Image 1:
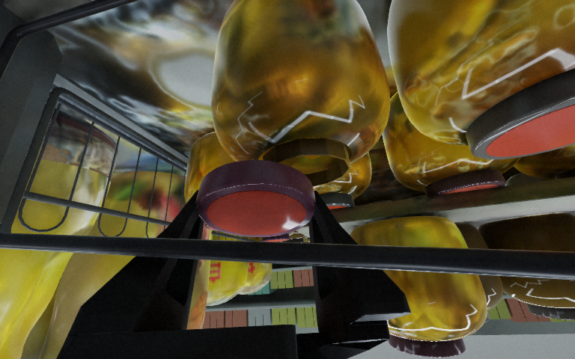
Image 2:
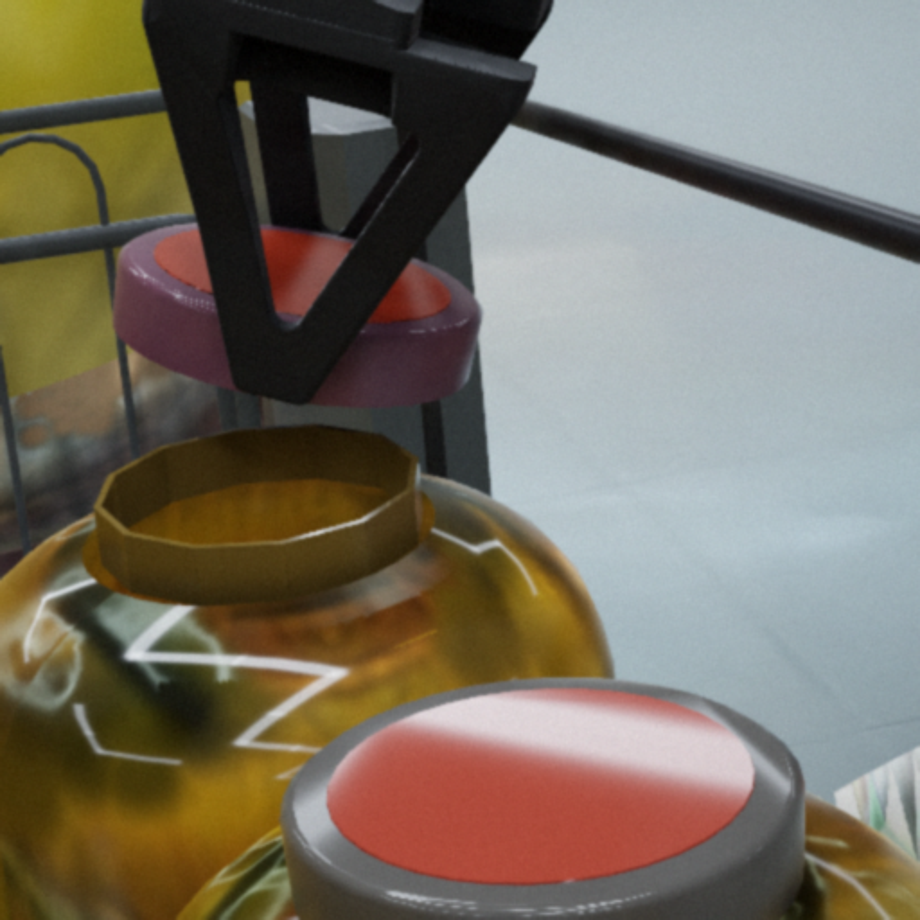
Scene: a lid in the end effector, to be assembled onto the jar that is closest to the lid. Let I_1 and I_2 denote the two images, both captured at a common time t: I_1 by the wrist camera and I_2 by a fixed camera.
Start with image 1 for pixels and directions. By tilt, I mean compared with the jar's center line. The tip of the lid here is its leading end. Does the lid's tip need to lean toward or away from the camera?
It needs to lean toward the camera.
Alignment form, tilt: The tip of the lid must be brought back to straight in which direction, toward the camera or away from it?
The tip must be brought back 14° toward the camera.
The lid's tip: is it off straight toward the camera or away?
Away, by 14°.
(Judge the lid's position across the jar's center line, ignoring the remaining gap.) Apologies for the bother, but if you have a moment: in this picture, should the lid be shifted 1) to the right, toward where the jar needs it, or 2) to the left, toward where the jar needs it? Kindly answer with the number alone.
1
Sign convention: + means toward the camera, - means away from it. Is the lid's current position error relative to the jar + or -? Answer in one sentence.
The error is +.
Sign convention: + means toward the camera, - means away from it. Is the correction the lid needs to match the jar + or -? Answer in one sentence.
The correction is -.
